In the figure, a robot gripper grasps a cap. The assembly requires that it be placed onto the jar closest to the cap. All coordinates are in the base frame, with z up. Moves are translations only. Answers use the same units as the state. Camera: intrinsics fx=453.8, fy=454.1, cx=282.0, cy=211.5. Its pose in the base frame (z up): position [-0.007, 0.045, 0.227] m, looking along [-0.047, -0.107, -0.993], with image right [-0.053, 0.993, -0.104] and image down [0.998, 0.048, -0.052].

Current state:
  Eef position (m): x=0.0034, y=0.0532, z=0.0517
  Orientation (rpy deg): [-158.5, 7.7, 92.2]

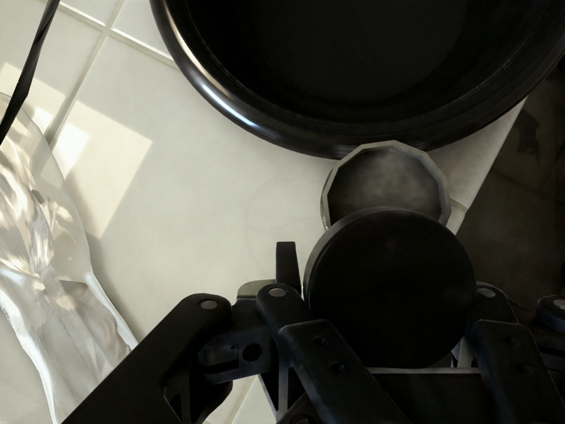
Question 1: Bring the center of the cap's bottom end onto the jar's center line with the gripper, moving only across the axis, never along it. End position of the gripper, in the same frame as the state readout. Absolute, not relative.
x=-0.0204, y=0.0545, z=0.0517
